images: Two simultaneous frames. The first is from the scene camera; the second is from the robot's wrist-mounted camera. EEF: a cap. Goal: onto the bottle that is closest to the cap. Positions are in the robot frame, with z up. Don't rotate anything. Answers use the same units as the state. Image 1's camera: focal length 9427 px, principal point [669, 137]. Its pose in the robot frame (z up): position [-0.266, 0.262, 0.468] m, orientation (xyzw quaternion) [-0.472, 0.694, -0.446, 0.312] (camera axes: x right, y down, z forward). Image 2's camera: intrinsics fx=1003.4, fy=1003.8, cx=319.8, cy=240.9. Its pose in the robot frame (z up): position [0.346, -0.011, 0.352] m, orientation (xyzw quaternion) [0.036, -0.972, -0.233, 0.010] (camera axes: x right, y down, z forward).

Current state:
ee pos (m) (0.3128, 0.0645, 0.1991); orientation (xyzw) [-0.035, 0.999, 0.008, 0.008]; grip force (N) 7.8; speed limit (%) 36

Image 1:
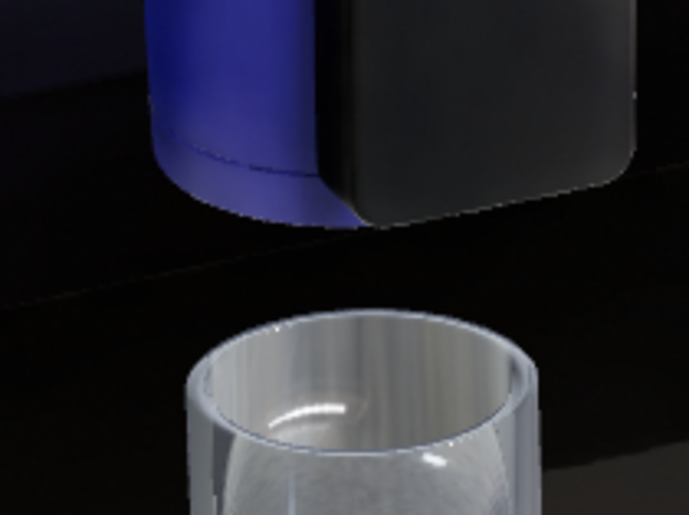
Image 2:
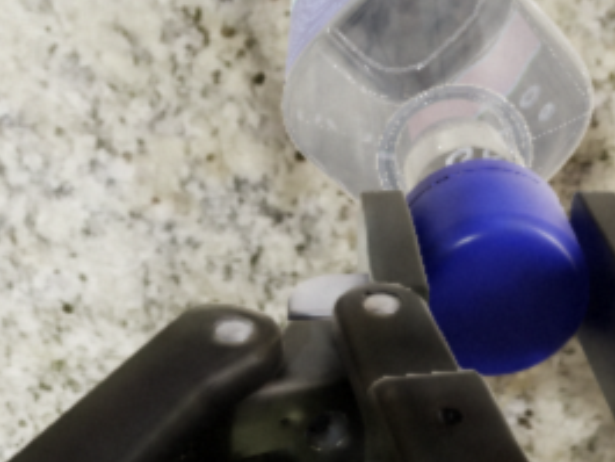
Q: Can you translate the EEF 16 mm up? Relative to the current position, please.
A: (0.0000, 0.0000, 0.0160)
